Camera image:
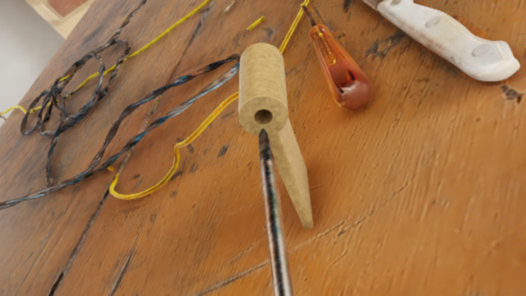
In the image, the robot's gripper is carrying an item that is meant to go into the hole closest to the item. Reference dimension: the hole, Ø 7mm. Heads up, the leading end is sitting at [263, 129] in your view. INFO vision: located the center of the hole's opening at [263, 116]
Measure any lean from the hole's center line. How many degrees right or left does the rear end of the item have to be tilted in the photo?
4° left.
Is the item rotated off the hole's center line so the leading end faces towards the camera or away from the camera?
towards
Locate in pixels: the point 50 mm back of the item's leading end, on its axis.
[276, 231]
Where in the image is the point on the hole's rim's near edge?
[263, 109]
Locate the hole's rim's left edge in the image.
[254, 117]
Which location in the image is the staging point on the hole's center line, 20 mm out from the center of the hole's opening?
[264, 150]
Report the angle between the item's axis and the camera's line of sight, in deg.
39 deg
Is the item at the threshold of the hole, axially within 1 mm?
no
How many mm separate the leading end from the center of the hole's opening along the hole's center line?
8 mm
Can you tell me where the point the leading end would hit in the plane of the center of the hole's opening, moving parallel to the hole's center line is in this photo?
[262, 116]
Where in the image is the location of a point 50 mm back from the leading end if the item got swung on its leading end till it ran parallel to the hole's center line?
[265, 229]
